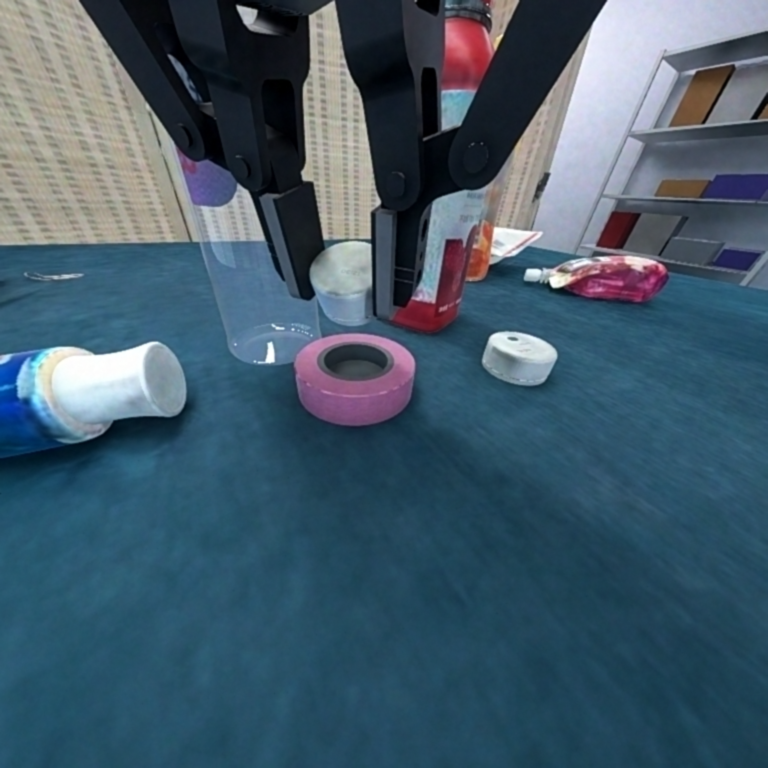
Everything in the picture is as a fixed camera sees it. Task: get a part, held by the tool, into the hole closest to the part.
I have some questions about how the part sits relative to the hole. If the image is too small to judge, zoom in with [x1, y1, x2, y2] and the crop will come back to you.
[240, 210, 430, 400]
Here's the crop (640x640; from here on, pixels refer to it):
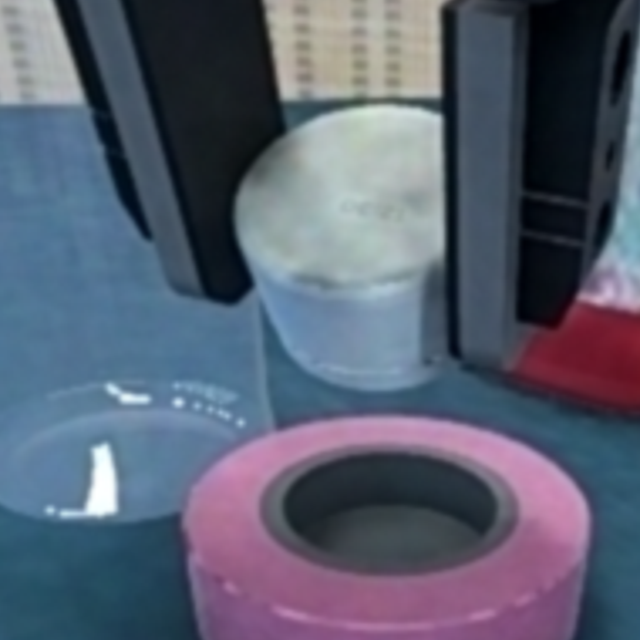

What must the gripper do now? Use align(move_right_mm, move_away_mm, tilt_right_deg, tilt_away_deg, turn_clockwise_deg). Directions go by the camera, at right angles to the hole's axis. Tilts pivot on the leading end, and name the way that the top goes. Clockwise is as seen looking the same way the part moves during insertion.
align(0.0, -0.5, 10, 28, 0)
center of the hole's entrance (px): (391, 501)
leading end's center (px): (391, 298)
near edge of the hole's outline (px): (391, 562)
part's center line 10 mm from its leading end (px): (377, 239)
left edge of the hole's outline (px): (282, 500)
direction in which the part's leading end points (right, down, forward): [0.08, 0.44, 0.90]
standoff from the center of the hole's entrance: 31.4 mm
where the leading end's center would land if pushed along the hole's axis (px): (391, 500)
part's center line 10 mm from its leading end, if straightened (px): (391, 220)
